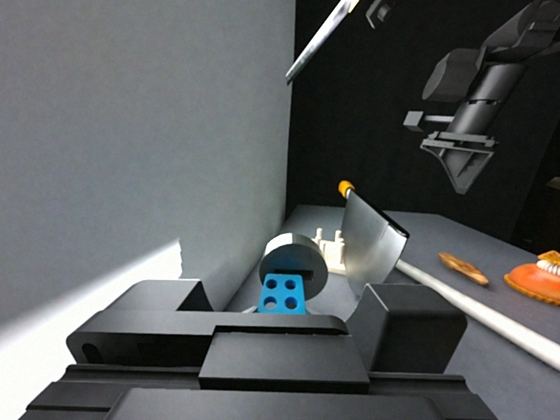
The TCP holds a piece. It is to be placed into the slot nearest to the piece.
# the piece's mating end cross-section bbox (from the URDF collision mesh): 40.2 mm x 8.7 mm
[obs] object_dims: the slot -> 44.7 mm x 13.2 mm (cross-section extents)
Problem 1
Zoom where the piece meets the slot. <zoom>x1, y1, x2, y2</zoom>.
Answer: <zoom>240, 230, 340, 330</zoom>
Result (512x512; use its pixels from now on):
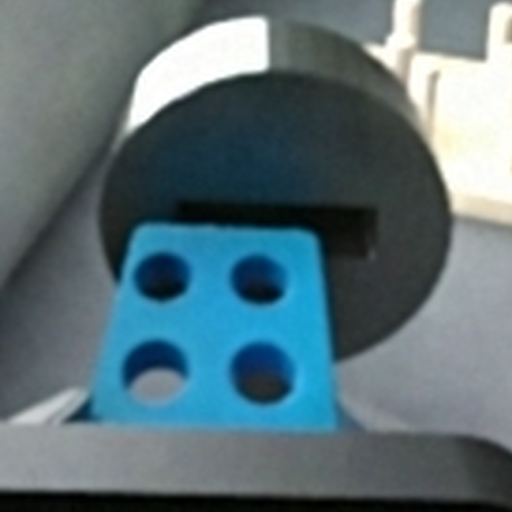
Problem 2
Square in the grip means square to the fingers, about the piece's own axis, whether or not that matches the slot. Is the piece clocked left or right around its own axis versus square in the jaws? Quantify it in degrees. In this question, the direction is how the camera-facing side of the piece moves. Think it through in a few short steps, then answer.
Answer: Across its leading end, its midline runs from (139, 238) to (312, 242)
Square in the fingers, that would run from (139, 235) to (312, 245)
So it's rolled about 2° left
Answer: Left, 2°
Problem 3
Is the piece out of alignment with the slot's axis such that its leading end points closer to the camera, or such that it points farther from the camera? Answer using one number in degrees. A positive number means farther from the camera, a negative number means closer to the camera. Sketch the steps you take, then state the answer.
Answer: If it were straight, the piece would be seen about 37° from end-on
It's seen about 48° from end-on
Its rear end leans 48 - 37 = 11° farther from the camera, so its leading end points closer to the camera
Answer: -11
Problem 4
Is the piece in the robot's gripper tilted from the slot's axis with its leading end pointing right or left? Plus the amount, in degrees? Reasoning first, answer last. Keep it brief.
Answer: Leading end at (225, 240)
30 mm back along its center line: (218, 370)
If it were straight, that would be at (219, 348)
The difference has a component of 1.9 px left
At about 5.52 px/mm, that's 1.9 / 5.52 = 0.3 mm
Its rear end leans asin(0.3 / 30) = 1° that way, so its leading end points right
Answer: Right, 1°
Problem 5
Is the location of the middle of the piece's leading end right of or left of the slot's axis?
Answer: Left
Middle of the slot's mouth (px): (273, 229)
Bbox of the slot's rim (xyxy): [172, 200, 378, 259]
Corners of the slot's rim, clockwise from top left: (172, 200), (378, 207), (375, 259), (172, 251)
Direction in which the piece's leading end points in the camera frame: [0.06, -0.42, 0.90]
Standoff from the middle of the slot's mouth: 4.4 mm
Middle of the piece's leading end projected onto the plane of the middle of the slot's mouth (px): (225, 227)
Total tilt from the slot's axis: 10°
